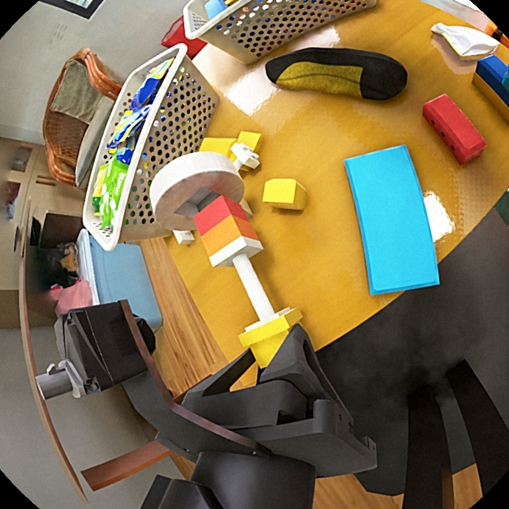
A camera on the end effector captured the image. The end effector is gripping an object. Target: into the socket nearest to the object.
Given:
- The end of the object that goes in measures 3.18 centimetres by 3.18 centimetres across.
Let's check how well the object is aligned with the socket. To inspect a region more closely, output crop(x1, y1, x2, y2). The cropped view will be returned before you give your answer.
crop(100, 150, 320, 370)
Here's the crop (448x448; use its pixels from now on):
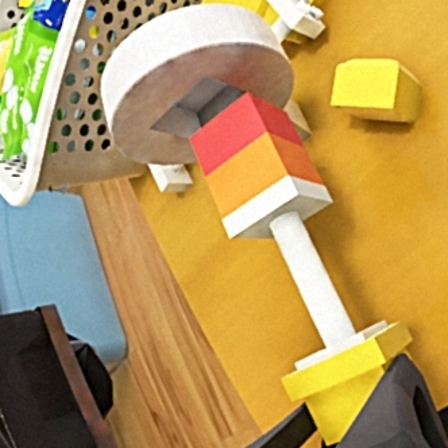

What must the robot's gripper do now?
Twist the object 5° counterclockwise, as seen from its back end. Move the object 11.8 mm left and 3.6 mm away from the camera. Then guide it straight in.

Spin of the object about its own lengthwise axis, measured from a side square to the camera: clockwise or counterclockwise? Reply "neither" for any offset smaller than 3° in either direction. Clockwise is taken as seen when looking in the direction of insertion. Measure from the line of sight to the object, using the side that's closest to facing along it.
counterclockwise

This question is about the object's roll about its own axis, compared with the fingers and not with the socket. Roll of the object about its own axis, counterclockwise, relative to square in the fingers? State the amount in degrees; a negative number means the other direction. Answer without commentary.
-3

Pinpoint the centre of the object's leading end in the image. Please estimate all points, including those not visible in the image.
(239, 124)

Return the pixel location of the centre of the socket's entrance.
(205, 112)

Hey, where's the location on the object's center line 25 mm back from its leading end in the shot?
(262, 173)

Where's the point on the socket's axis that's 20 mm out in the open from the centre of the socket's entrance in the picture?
(219, 148)

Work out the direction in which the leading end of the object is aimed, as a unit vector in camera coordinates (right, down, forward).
[-0.43, -0.87, 0.26]

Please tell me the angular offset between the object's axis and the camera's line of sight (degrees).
61

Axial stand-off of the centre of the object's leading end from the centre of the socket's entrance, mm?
14.8 mm

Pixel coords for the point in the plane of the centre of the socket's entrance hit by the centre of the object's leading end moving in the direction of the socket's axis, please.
(228, 98)

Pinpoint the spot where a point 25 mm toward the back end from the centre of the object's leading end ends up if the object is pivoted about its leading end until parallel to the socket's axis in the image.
(260, 173)

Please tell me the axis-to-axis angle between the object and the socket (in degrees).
2
